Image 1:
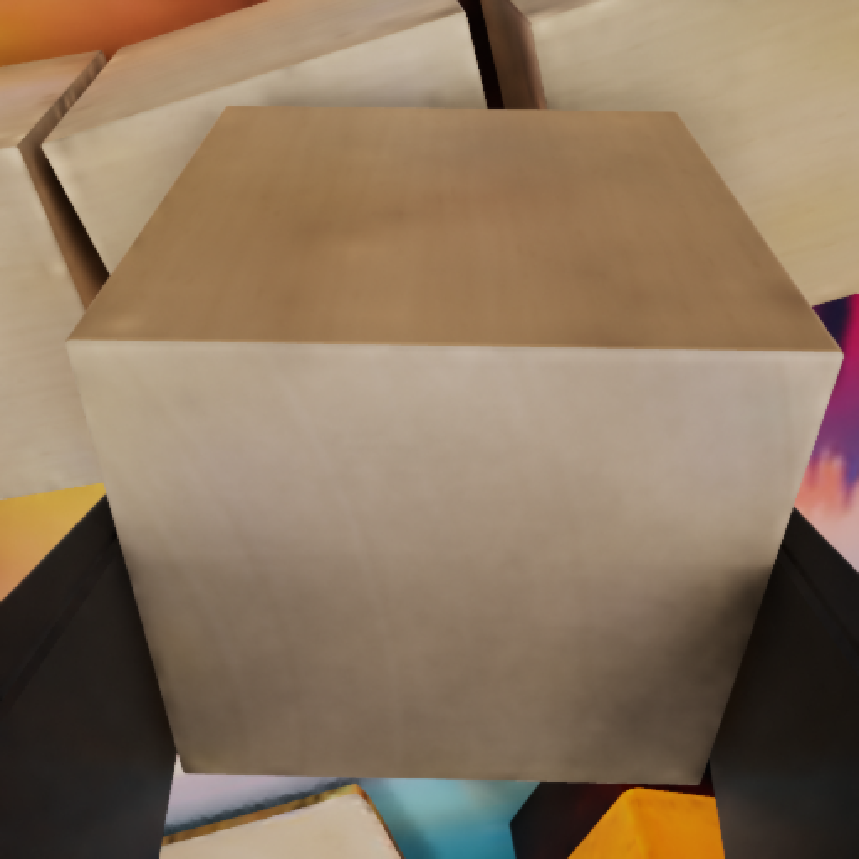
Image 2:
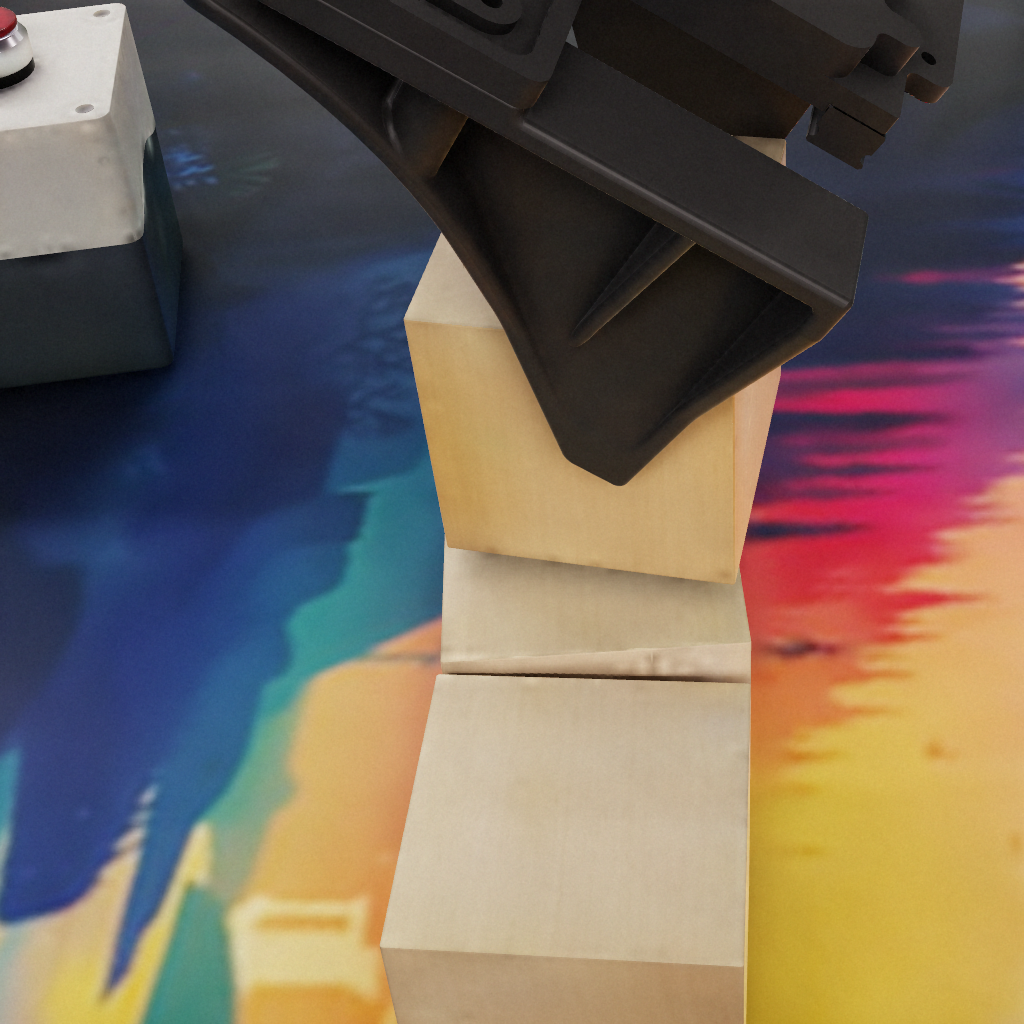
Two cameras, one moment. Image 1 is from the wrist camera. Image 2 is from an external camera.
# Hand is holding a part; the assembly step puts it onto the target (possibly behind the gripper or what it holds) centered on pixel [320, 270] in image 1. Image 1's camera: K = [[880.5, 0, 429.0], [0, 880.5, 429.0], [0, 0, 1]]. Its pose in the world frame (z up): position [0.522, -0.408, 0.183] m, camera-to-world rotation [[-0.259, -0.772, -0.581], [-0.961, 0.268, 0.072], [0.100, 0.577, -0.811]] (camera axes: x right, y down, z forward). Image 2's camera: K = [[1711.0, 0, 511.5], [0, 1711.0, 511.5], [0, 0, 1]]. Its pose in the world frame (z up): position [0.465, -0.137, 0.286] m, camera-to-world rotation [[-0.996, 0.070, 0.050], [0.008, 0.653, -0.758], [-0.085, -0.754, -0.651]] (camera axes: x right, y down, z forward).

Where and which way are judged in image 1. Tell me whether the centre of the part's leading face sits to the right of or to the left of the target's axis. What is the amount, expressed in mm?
right, 18.1 mm
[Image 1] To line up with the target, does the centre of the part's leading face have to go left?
yes
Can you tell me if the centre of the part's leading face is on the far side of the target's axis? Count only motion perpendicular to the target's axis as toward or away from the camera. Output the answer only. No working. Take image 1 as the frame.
yes
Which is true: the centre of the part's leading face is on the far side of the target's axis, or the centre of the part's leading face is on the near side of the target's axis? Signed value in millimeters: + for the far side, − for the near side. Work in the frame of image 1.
4.3
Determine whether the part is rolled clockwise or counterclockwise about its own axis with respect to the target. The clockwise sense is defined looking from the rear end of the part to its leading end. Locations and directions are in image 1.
clockwise
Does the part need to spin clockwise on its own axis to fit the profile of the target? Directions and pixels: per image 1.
no
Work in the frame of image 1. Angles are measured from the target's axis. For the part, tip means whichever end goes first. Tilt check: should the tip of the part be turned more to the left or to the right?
left
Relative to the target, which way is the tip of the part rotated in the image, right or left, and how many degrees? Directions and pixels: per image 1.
Right, 7 degrees
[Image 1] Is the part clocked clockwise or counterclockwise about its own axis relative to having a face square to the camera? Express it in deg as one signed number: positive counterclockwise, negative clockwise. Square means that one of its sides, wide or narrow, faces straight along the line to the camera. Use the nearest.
-1
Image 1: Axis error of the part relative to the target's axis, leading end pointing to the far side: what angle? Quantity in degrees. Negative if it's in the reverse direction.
0
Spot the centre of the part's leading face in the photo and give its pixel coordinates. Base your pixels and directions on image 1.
(446, 303)
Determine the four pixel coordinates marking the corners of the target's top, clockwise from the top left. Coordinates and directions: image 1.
(35, 143), (467, 7), (548, 371), (210, 466)
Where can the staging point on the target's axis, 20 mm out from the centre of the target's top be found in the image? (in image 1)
(320, 335)
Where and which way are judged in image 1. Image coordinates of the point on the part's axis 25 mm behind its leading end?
(446, 399)
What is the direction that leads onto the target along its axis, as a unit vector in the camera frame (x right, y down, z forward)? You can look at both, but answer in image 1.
[-0.10, -0.58, 0.81]
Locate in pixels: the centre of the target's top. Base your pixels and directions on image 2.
(588, 544)
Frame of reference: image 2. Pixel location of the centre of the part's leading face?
(619, 458)
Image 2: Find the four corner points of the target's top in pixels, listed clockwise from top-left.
(445, 459), (720, 439), (753, 642), (438, 663)
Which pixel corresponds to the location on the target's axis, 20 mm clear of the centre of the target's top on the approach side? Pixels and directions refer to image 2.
(582, 466)
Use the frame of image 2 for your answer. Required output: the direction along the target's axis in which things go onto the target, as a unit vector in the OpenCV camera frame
[0.09, 0.75, 0.65]
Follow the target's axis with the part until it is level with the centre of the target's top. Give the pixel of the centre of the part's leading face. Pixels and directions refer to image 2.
(621, 486)
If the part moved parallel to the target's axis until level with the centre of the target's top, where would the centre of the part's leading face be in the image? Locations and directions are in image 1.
(441, 281)
